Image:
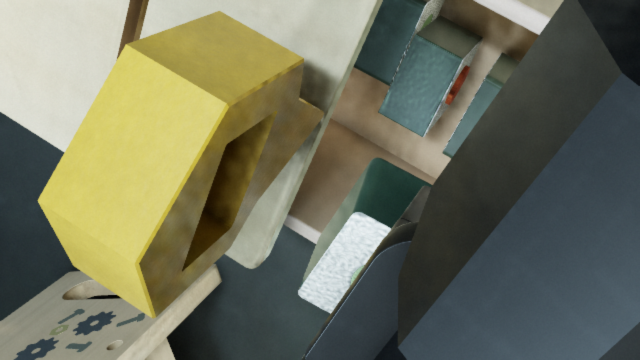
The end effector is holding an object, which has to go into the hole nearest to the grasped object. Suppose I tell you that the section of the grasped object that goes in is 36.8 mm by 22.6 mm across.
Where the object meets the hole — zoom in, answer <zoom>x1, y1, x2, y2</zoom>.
<zoom>80, 0, 420, 340</zoom>
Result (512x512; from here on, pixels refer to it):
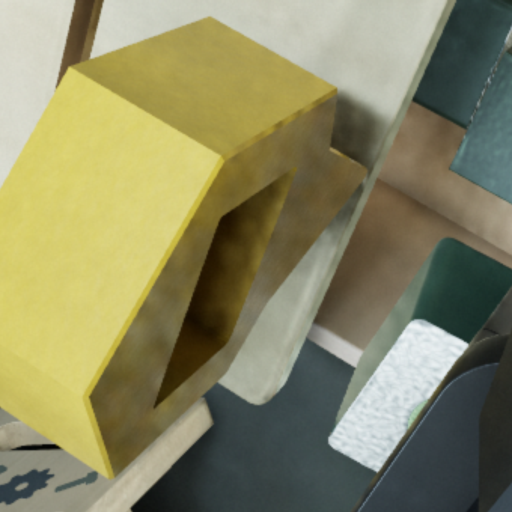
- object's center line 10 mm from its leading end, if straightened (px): (432, 370)
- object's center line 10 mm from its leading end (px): (433, 366)
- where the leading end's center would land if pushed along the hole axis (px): (251, 260)
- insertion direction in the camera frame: [-0.85, -0.50, 0.16]
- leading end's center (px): (381, 339)

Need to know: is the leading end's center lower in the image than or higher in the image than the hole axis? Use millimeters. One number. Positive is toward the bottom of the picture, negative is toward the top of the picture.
-6

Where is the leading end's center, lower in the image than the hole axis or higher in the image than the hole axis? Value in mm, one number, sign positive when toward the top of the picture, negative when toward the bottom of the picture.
6
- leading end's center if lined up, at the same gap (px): (359, 369)

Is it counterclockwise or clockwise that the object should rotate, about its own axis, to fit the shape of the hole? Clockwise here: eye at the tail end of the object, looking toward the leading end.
clockwise
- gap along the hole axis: 26 mm
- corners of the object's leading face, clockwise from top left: (441, 229), (411, 315), (324, 444), (357, 358)

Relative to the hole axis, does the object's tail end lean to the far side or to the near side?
far side
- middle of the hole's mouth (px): (225, 287)

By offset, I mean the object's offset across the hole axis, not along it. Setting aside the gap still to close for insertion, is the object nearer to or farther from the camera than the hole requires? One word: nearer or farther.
farther

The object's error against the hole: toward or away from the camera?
Away
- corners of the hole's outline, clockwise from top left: (219, 217), (299, 163), (229, 341), (151, 411)
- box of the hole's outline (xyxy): [151, 163, 299, 411]

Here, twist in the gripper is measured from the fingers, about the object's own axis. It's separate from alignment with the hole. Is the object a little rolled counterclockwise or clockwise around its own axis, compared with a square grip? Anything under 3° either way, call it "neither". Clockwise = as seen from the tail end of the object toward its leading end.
counterclockwise
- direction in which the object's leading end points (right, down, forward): [-0.89, -0.46, -0.07]
